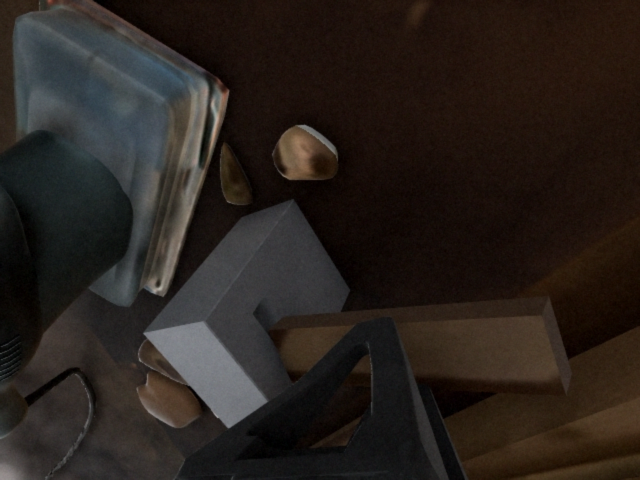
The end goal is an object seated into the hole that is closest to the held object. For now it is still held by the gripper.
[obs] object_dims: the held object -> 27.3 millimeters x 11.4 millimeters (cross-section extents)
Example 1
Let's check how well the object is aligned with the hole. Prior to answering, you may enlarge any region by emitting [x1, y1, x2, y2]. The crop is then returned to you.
[200, 120, 560, 480]
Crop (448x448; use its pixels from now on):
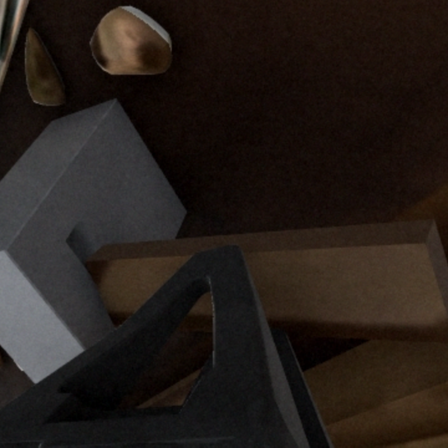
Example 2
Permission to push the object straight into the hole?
No. Tilt the object's back end 4° up in the image and 5° away from the camera, pivoting on its leading end. Twist it 14° counterclockwise, as seen from its back end. Shift the object 11 mm up in the image. Then guide it straight in.
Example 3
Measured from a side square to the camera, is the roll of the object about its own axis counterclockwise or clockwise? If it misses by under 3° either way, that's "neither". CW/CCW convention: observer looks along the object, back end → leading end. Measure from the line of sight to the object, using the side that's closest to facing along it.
counterclockwise
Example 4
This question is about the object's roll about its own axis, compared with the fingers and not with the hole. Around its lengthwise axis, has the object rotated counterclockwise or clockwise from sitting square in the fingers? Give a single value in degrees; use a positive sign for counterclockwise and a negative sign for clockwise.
-12
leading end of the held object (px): (109, 285)
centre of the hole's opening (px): (93, 257)
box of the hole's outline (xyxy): [65, 217, 119, 296]
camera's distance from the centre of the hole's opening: 22.2 cm
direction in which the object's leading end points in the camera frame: [-0.76, 0.16, 0.63]
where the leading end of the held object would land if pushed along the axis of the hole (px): (96, 287)
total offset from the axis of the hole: 11 mm
